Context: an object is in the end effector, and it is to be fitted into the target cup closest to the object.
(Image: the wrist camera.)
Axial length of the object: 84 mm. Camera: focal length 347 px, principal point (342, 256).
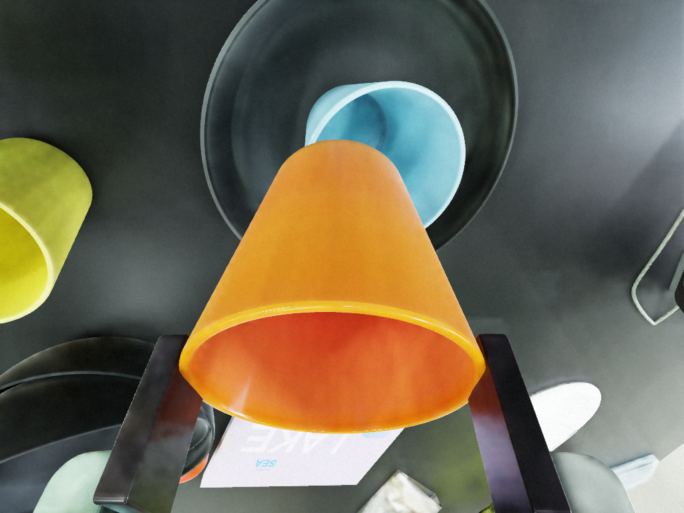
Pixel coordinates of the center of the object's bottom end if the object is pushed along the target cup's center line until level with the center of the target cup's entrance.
(333, 186)
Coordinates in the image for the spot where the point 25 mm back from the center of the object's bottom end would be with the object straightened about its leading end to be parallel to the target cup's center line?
(352, 223)
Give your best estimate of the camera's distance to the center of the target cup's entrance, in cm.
16.7 cm
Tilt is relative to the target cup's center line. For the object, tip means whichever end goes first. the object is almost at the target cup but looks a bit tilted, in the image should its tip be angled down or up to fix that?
its tip should be angled down.
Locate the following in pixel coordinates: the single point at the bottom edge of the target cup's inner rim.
(382, 242)
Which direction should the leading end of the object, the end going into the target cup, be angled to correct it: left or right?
left
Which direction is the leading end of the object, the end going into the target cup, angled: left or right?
right
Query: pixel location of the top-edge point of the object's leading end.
(338, 136)
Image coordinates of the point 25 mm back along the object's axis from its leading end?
(337, 236)
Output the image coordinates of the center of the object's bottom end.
(338, 196)
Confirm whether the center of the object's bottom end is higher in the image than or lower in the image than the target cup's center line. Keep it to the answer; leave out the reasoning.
Lower
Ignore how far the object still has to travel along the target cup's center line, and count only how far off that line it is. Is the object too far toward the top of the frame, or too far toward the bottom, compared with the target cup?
Too far toward the bottom
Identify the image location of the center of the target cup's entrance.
(387, 175)
